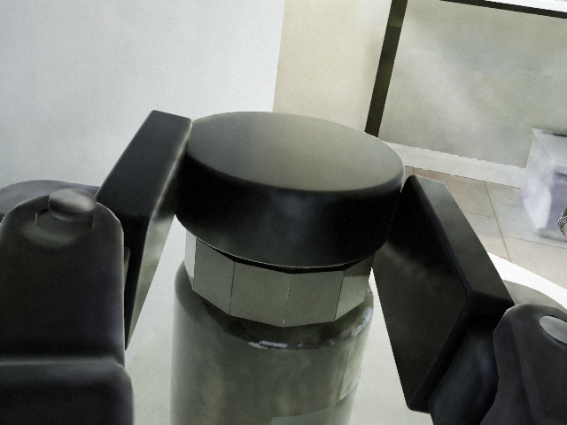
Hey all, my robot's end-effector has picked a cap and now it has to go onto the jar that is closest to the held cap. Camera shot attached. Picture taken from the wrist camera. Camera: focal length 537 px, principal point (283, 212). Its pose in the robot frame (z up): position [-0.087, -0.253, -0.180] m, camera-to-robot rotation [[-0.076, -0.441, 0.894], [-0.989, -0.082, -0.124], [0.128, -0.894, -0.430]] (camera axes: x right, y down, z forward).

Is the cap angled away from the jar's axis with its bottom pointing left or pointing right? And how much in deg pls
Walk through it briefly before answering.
Bottom at (281, 210)
10 mm back along its center line: (287, 165)
If it were straight, that would be at (288, 165)
The difference has a component of 0.5 px left
At about 5.1 px/mm, that's 0.5 / 5.1 = 0.1 mm
Its back end leans asin(0.1 / 10) = 1° that way, so its bottom points right
Final answer: 1° right
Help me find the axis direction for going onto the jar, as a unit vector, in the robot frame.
[0.00, 0.00, -1.00]
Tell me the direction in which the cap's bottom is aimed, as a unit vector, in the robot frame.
[0.02, -0.01, -1.00]
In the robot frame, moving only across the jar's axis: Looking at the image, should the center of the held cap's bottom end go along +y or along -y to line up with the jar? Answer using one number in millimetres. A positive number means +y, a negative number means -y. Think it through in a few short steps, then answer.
Move right ≈ 0.7 mm, along [-0.14, -0.99, 0.00]
Move to the far side ≈ -2.1 mm, along [0.99, -0.14, 0.00]
y: 0.7 × -0.99 + -2.1 × -0.14 = -0.4 mm
Final answer: -0.4
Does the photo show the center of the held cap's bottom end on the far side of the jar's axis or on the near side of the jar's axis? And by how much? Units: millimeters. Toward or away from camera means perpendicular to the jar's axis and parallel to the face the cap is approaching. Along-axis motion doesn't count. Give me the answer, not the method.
2.1 mm to the far side
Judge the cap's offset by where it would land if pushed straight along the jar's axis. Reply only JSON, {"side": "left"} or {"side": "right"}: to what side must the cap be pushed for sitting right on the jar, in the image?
{"side": "right"}
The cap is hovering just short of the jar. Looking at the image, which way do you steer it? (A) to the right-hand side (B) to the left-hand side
A
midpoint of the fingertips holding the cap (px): (286, 191)
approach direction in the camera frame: [-0.13, 0.89, 0.43]
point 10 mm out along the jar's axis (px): (290, 176)
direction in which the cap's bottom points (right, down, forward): [-0.12, 0.89, 0.44]
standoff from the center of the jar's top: 1.5 mm
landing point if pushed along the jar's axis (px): (281, 217)
